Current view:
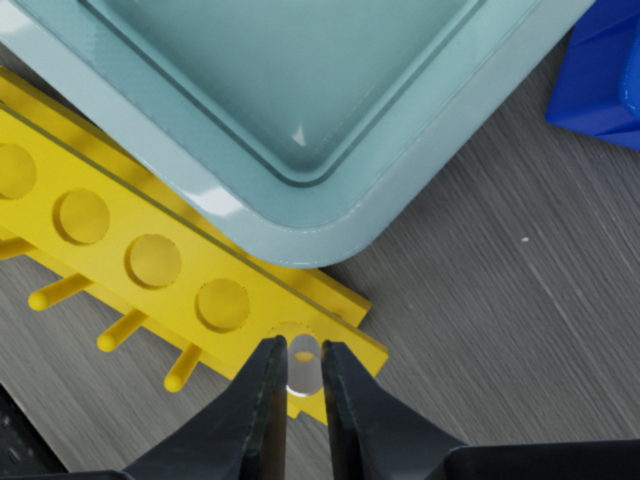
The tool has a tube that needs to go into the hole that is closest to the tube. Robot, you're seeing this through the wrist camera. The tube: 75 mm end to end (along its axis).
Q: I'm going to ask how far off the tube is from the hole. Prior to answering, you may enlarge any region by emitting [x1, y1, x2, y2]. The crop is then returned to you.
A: [220, 300, 370, 450]
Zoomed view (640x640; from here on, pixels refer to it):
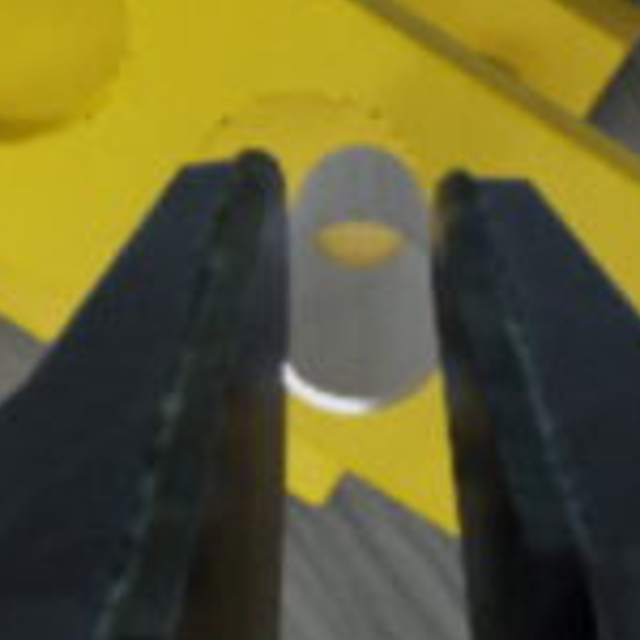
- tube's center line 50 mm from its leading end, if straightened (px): [355, 427]
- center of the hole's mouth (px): [303, 208]
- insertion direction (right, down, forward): [-0.02, -0.12, 0.99]

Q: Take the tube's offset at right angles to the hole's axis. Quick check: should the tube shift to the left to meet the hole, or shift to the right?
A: It should shift to the left.

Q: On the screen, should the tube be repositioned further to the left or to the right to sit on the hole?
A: It should be repositioned further to the left.
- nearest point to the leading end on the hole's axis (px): [301, 224]
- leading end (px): [360, 204]

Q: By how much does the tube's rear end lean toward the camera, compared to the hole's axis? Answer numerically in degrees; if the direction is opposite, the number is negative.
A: 13

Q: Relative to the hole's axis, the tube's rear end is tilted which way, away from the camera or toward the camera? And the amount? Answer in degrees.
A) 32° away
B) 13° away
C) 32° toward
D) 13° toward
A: D
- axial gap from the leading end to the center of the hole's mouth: 5 mm
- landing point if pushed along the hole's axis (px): [360, 189]
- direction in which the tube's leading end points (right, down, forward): [-0.03, 0.11, 0.99]

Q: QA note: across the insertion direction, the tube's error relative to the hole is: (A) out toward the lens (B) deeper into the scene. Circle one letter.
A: A

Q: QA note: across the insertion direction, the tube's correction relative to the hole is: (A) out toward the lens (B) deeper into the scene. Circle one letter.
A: B
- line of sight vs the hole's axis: 18°
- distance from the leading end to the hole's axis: 6 mm
